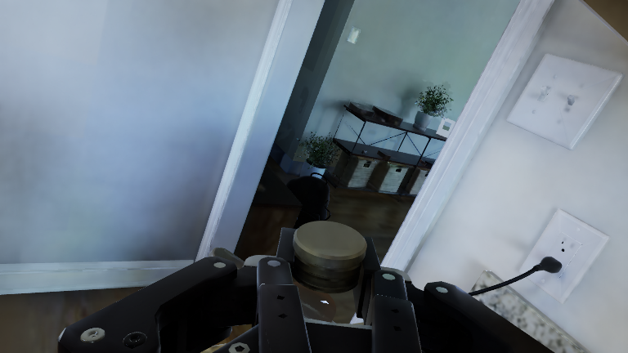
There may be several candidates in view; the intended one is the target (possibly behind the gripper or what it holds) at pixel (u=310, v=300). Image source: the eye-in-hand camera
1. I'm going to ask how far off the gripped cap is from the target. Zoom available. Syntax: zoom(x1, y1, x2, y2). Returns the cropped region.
zoom(250, 210, 380, 340)
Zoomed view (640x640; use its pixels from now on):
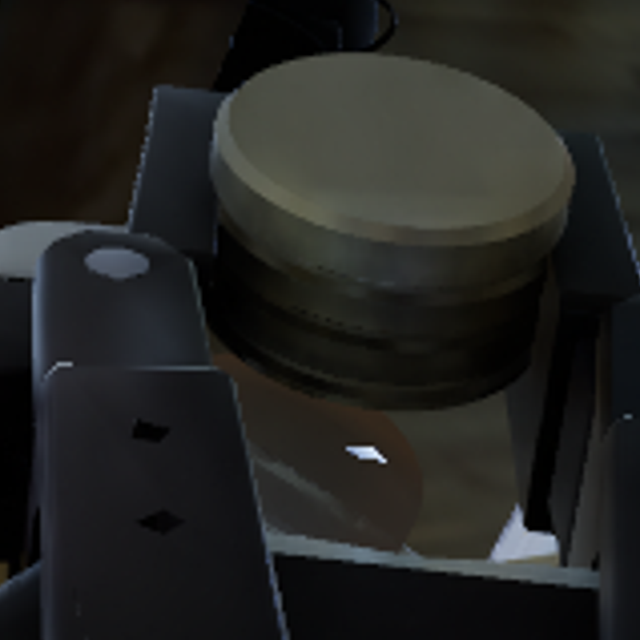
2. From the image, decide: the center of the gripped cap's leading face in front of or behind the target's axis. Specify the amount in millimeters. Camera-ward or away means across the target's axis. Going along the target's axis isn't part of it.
0.7 mm behind
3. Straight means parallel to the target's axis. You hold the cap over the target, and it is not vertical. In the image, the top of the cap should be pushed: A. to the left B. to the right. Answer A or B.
B
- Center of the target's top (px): [296, 445]
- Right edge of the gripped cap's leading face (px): [540, 348]
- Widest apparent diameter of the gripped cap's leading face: 352 px
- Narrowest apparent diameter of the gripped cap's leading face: 201 px
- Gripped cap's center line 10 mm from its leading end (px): [385, 203]
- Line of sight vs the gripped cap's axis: 56 degrees
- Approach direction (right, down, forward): [-0.36, 0.87, 0.34]
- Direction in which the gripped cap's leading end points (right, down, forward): [-0.13, 0.93, 0.35]
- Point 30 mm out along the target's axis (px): [422, 177]
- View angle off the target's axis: 54 degrees
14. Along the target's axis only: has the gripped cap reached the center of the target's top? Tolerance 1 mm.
No
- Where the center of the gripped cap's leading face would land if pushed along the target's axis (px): [302, 443]
